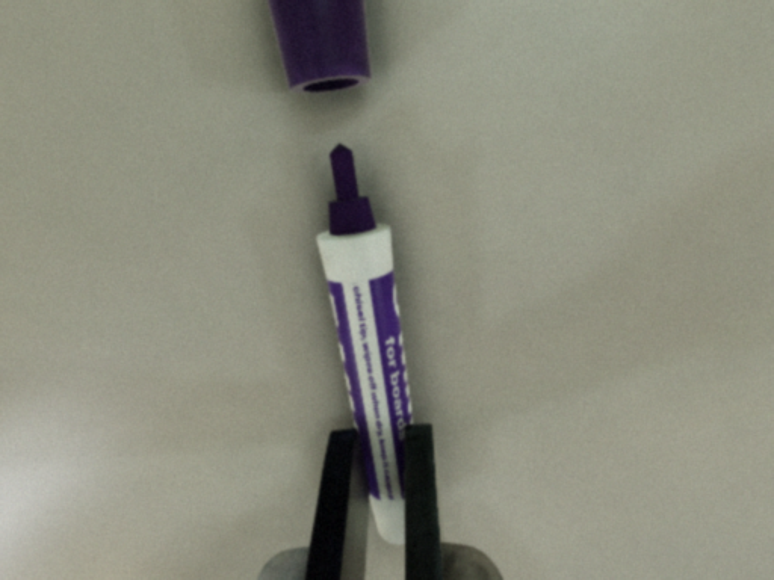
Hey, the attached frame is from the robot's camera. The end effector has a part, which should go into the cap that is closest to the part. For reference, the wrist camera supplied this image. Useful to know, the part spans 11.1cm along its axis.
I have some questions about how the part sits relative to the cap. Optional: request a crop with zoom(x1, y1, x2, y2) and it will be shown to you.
zoom(180, 0, 480, 300)
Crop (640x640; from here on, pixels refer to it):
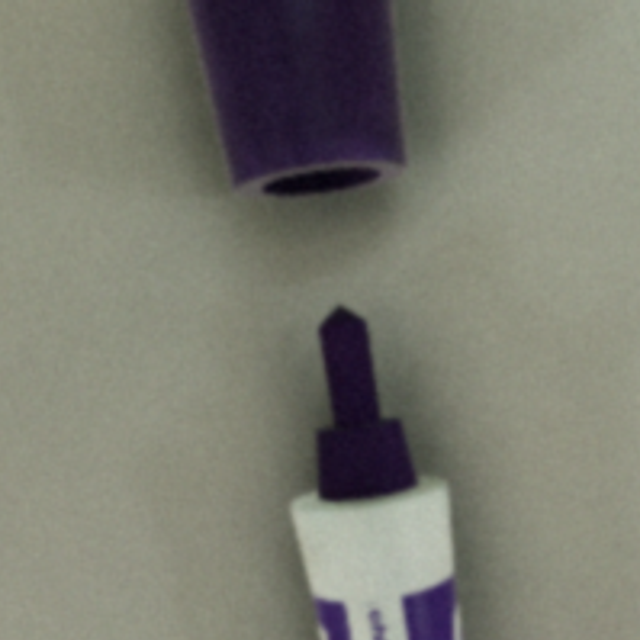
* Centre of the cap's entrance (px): [321, 182]
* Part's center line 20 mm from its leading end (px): [370, 499]

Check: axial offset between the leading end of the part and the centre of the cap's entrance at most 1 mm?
No
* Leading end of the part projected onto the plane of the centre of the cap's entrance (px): [318, 187]

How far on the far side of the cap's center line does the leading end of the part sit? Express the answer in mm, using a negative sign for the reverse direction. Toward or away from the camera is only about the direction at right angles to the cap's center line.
2.4

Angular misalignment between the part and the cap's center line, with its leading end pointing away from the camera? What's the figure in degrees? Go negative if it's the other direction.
1.3
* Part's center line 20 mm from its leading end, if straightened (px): [372, 498]
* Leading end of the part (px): [338, 303]
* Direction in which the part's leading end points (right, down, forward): [-0.13, -0.94, -0.32]

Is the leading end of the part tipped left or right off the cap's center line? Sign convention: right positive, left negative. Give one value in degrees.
0.7
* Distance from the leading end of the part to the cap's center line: 2.4 mm
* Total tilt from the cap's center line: 1.5 degrees
